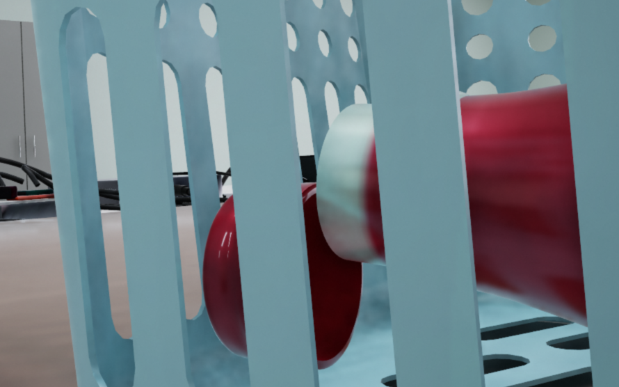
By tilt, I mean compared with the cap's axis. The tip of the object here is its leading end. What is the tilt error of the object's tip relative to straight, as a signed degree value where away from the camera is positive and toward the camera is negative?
+3°

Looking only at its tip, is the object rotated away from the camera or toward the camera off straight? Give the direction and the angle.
Away from the camera, 3°

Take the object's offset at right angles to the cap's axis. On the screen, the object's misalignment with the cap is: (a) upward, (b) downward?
(a) upward

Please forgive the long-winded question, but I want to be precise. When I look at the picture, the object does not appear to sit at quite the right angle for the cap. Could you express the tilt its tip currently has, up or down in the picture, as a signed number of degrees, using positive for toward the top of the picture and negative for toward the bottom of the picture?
+6°

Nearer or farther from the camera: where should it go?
nearer

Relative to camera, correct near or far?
Near
